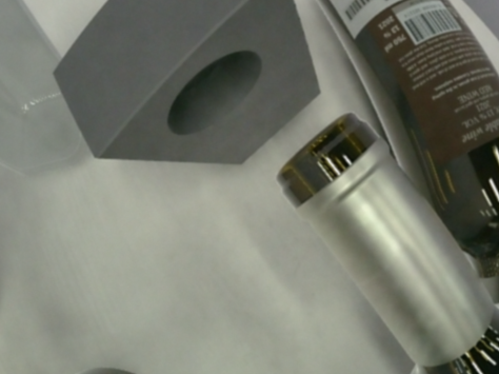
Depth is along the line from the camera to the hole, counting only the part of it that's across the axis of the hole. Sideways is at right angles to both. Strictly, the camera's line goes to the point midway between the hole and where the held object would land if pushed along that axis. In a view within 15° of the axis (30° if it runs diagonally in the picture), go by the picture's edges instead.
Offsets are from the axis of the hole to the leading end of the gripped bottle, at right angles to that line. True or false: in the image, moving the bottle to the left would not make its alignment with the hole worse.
True
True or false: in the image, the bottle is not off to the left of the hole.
True
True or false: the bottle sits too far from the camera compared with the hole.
True
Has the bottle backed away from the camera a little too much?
Yes
